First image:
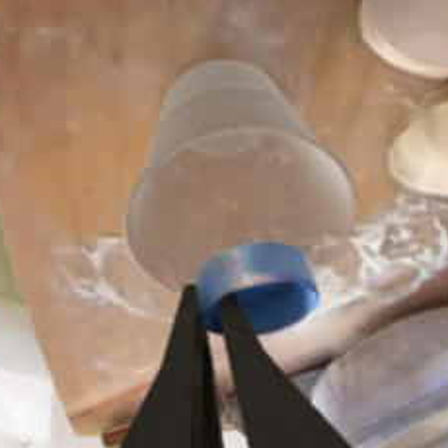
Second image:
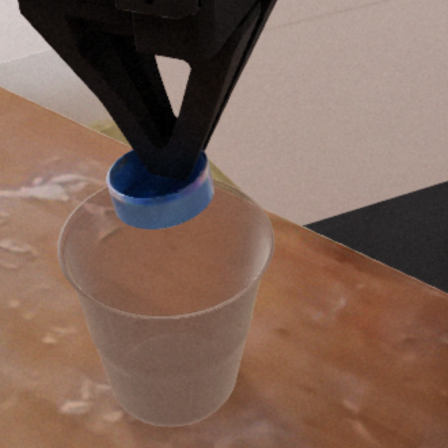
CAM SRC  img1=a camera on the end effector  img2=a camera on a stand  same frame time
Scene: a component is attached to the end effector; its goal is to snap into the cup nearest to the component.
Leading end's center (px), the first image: (252, 273)
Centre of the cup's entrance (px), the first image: (243, 230)
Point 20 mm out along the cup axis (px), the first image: (252, 279)
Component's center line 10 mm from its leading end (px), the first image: (258, 304)
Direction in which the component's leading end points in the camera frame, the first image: [-0.20, -0.86, 0.47]
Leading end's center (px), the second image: (165, 199)
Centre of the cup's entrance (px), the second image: (167, 238)
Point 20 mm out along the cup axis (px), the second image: (164, 193)
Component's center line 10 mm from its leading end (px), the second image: (158, 174)
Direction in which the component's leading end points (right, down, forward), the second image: [0.14, 0.81, 0.58]
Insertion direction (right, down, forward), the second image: [-0.04, 0.78, 0.62]
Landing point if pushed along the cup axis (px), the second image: (167, 239)
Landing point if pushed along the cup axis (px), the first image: (244, 229)
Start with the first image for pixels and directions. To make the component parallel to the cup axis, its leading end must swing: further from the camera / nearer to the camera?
Further
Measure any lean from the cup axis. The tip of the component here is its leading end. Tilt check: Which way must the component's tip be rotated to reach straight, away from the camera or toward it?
The tip must be rotated 10.4° away from the camera.
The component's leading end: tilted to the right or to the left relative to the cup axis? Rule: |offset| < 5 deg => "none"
none
